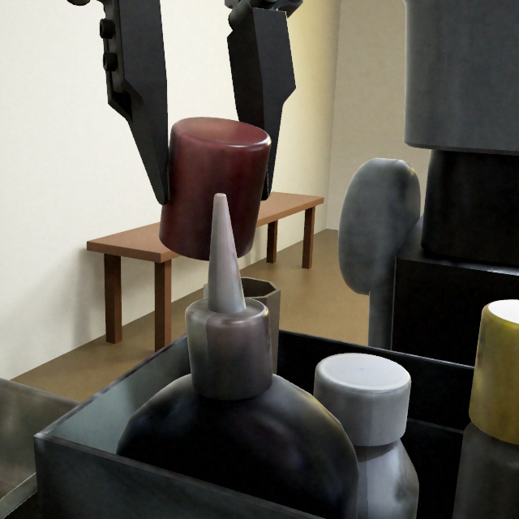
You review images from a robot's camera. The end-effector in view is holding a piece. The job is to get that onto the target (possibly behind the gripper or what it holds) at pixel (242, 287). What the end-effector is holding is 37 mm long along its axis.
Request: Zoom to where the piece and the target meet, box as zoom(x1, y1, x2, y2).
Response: zoom(50, 80, 350, 380)
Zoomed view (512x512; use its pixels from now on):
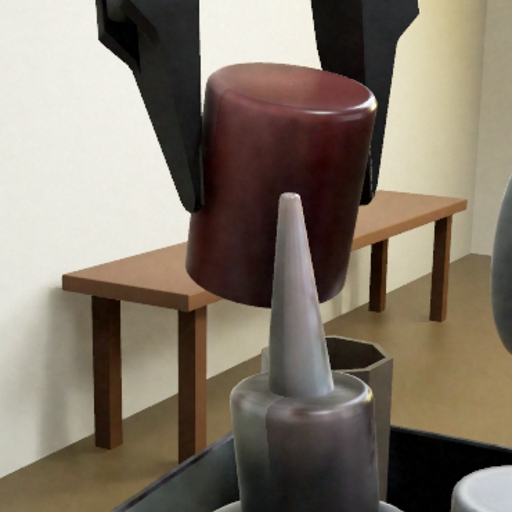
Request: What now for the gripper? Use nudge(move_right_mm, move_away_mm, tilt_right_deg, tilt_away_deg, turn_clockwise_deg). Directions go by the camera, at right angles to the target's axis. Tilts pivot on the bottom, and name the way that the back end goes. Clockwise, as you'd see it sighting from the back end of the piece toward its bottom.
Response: nudge(12.4, 6.0, -6, 12, 0)
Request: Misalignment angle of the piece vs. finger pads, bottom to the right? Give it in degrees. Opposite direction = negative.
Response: 0
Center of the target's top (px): (327, 353)
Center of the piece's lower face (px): (265, 272)
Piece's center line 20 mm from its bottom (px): (278, 173)
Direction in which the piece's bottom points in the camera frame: [-0.15, 0.89, 0.44]
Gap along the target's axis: 18 mm
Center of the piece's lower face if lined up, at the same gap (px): (329, 267)
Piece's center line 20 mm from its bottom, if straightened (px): (267, 167)
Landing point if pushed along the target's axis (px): (264, 360)
